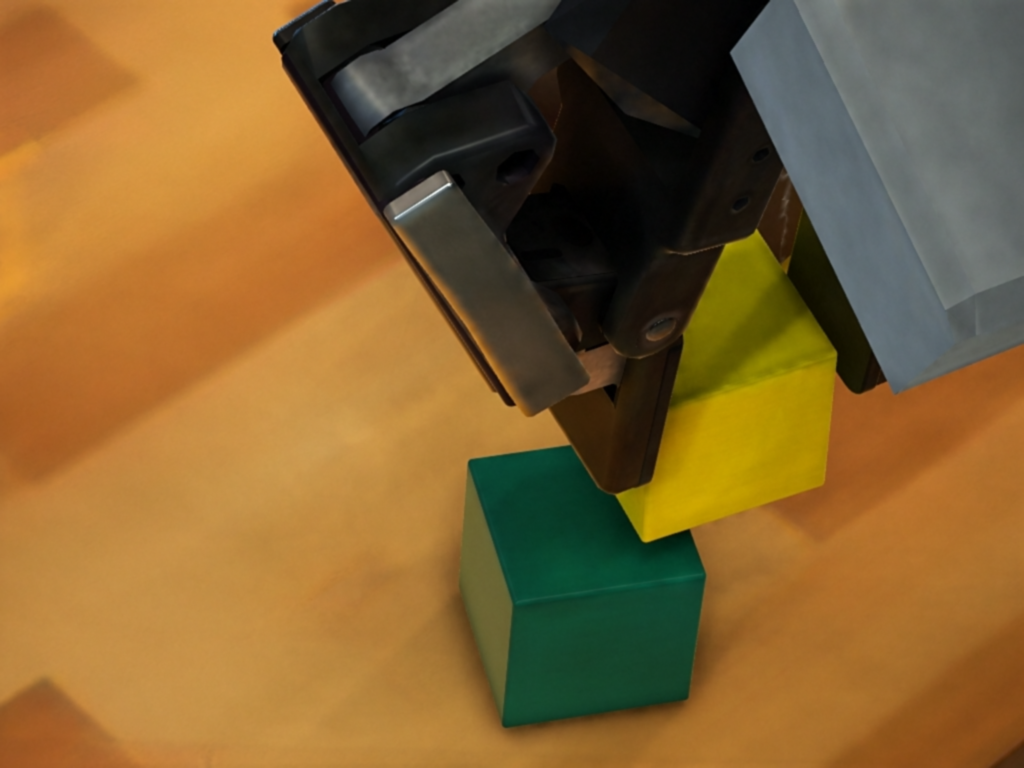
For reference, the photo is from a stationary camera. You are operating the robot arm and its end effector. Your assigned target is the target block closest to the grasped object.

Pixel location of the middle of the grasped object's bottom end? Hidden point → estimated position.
(693, 446)
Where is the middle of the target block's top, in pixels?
(585, 515)
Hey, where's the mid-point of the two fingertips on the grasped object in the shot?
(725, 400)
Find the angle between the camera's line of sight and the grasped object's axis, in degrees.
42°
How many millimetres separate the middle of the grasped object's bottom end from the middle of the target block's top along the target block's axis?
7.8 mm
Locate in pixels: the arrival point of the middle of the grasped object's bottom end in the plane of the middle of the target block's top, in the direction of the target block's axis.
(688, 482)
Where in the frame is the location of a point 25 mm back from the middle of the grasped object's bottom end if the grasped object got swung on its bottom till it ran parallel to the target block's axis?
(709, 327)
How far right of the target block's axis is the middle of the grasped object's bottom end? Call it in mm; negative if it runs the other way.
14.4
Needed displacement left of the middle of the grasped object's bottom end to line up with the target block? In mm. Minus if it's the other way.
14.4
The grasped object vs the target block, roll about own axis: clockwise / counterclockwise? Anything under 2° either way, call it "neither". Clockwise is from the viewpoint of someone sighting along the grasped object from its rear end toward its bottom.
Counterclockwise
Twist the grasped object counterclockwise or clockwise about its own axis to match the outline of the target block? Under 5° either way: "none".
Clockwise
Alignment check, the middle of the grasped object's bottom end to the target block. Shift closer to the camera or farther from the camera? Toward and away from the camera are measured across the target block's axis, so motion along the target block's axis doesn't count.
Closer
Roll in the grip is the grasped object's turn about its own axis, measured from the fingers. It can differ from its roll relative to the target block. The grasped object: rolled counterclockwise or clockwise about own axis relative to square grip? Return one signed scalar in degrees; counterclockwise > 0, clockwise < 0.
-6
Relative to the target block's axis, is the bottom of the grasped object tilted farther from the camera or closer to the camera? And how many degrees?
Farther, 2°
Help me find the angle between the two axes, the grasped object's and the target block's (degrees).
3°
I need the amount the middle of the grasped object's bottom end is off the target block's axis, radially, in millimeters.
17.1 mm
